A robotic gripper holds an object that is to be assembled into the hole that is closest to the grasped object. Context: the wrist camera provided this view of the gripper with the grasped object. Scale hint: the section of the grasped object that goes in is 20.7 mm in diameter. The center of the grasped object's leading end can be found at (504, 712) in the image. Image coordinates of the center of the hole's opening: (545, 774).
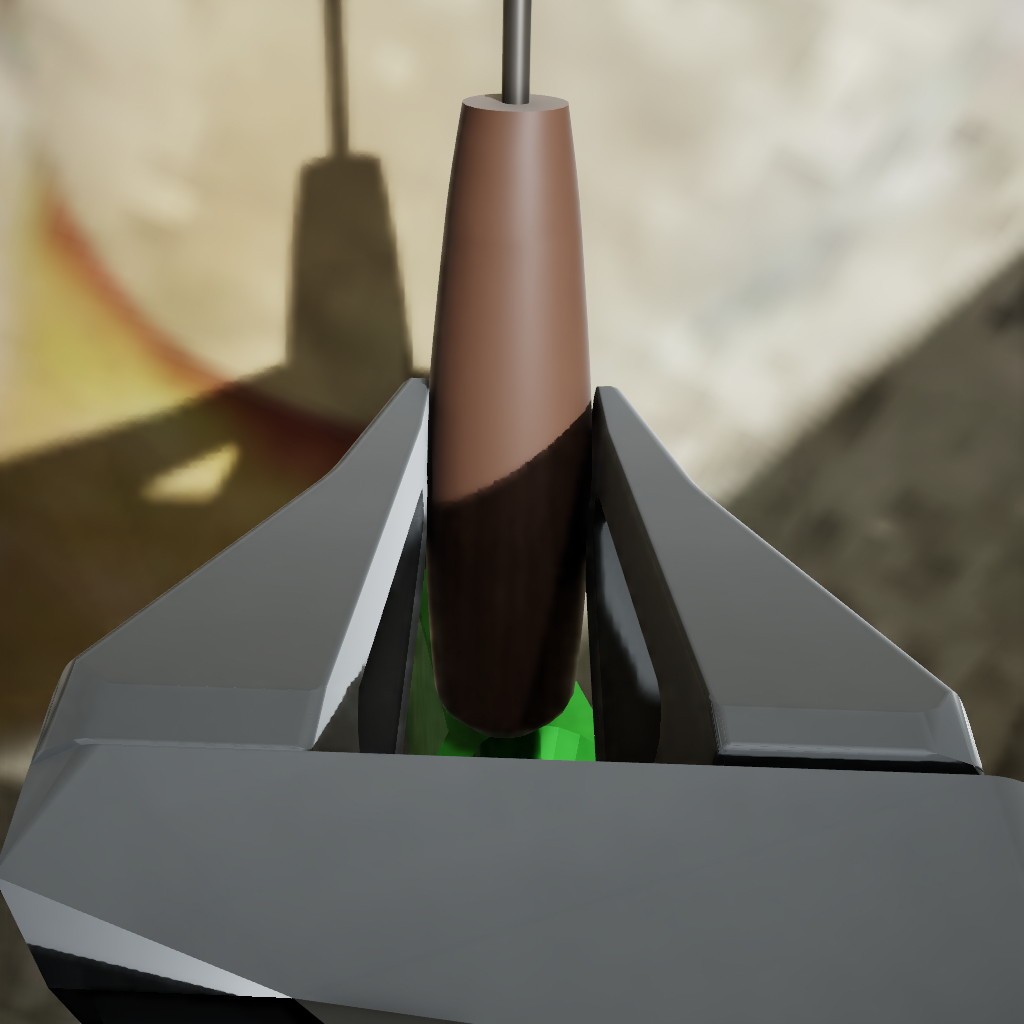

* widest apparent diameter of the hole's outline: 151 px
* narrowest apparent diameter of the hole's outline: 101 px
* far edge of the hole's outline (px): (552, 726)
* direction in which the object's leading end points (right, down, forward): [-0.02, 0.88, 0.47]
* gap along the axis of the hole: 7.2 mm
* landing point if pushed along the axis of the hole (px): (498, 750)
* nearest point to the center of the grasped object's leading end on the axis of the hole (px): (552, 735)
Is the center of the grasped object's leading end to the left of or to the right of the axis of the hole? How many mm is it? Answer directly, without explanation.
left, 7.4 mm
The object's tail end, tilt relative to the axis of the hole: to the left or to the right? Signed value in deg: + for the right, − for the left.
-6
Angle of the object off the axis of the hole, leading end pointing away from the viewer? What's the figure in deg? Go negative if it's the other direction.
-1
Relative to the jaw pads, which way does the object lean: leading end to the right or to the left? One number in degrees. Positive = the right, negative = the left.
2
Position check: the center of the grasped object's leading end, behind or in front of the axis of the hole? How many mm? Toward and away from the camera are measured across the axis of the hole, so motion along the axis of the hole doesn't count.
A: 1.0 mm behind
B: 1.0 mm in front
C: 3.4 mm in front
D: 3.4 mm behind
D
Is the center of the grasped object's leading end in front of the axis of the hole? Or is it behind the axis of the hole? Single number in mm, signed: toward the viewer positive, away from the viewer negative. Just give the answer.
-3.4
